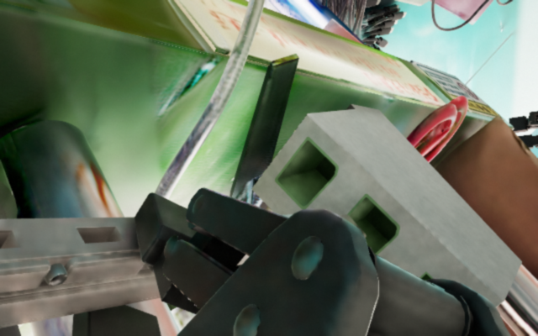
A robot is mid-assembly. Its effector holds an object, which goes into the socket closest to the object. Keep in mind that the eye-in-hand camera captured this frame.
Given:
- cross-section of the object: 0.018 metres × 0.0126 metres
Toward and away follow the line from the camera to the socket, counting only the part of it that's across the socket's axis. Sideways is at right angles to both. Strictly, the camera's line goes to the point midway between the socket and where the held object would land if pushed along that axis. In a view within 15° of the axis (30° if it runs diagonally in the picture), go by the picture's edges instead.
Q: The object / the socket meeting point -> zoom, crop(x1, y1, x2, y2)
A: crop(270, 150, 430, 310)
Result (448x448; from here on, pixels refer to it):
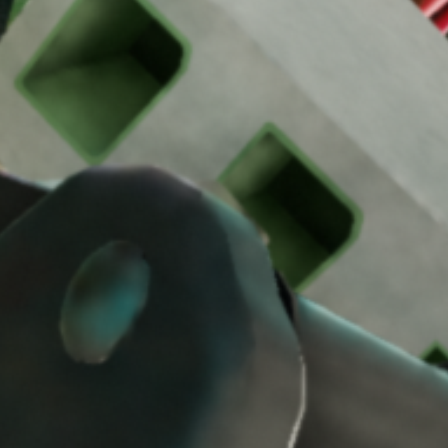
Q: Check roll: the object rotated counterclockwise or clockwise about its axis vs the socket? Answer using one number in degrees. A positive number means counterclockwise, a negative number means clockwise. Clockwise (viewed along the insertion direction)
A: +1
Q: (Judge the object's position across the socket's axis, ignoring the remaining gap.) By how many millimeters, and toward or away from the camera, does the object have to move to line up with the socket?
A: 5.1 mm toward the camera.
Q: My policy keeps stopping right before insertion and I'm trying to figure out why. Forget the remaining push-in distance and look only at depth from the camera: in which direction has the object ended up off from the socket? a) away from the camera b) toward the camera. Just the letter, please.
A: a
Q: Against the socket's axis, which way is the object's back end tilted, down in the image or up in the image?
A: Up
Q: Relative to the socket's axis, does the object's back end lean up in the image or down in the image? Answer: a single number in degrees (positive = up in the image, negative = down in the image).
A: +11
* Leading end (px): (205,252)
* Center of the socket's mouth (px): (263,232)
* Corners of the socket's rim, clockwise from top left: (268,129), (363,222), (258,332), (170,240)
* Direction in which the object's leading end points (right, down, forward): [0.56, 0.06, 0.83]
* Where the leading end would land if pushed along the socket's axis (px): (229,237)
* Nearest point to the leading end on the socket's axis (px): (240,246)
